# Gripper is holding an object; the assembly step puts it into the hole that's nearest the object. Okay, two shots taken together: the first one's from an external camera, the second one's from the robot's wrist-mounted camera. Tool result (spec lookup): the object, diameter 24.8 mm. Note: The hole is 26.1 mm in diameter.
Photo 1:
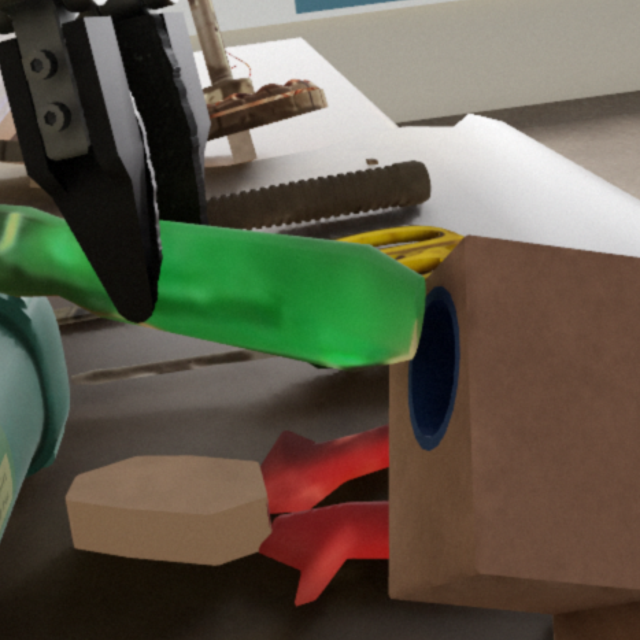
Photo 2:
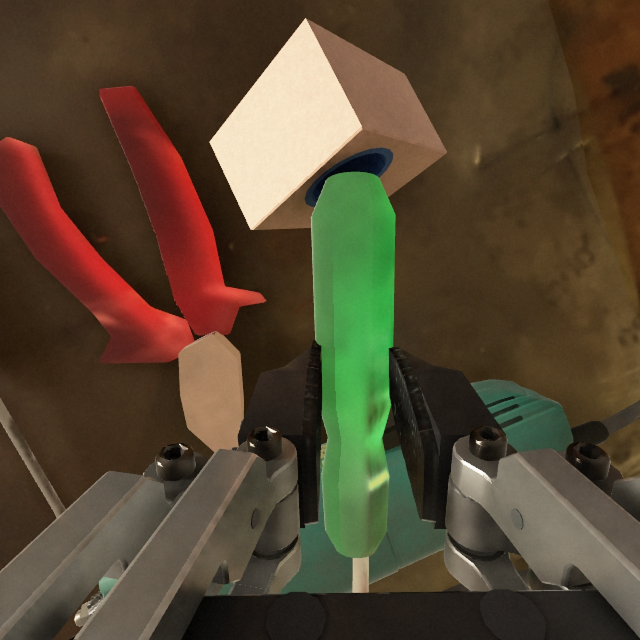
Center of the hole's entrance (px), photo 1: (432, 367)
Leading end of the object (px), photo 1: (417, 317)
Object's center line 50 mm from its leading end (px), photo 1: (178, 279)
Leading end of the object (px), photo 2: (352, 180)
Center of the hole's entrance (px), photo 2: (348, 179)
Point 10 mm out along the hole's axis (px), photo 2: (362, 206)
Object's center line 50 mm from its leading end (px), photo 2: (353, 348)
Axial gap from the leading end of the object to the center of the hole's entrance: 4 mm
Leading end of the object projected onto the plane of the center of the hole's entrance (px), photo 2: (346, 168)
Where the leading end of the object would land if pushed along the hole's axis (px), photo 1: (439, 320)
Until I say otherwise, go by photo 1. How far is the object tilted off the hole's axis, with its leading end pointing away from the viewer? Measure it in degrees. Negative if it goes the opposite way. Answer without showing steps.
-26
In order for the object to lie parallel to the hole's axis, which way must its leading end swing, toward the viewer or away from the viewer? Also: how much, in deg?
Away, 26°
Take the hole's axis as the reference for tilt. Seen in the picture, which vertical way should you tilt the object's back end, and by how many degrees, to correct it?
Down, 2°
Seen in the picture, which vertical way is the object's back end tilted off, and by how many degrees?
Up, 2°
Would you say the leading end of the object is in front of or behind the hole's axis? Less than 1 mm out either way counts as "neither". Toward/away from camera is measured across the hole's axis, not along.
In front
